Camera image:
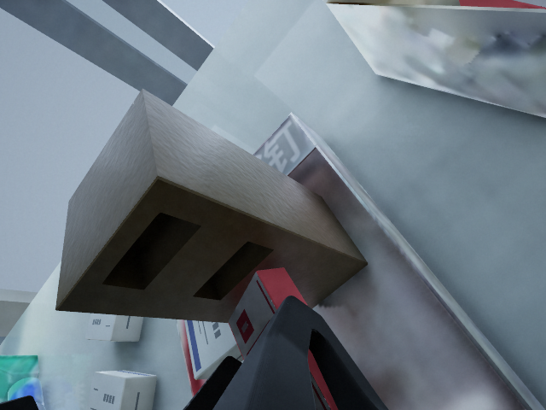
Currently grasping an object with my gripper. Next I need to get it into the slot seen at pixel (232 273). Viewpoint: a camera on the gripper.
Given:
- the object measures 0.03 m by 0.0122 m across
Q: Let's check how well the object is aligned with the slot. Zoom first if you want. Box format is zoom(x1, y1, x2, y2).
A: zoom(150, 160, 320, 330)
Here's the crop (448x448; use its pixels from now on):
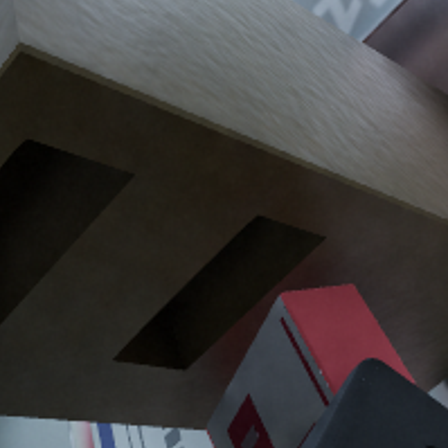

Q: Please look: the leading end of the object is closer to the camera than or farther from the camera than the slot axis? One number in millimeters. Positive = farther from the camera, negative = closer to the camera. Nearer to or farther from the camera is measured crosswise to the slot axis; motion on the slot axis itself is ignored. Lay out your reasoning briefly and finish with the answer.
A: Leading end at (276, 357), slot at (217, 299)
Gap along the axis ≈ 4.2 mm
Pushed straight in, it lands at (267, 332)
Its miss has a component of 48.7 px farther from the camera
Scale that way ≈ 3.73 px/mm
Offset = 48.7 / 3.73 = 13.1 mm
=> 13.1

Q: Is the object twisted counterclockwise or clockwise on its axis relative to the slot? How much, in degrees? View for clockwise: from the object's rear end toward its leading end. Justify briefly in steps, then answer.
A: Across its leading end, its midline runs from (239, 364) to (310, 351)
Matched to the slot, that would run from (246, 355) to (303, 360)
So it's rolled about 18° counterclockwise
=> 18 deg counterclockwise

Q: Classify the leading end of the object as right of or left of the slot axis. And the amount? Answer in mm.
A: 4.9 mm right

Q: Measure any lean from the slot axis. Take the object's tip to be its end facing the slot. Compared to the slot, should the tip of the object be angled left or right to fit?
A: Right.

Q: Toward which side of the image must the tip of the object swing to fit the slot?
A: Right
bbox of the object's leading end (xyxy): [204, 282, 352, 428]
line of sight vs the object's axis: 63 deg
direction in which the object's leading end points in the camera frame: [-0.45, -0.63, 0.63]
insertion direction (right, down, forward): [-0.35, -0.67, 0.65]
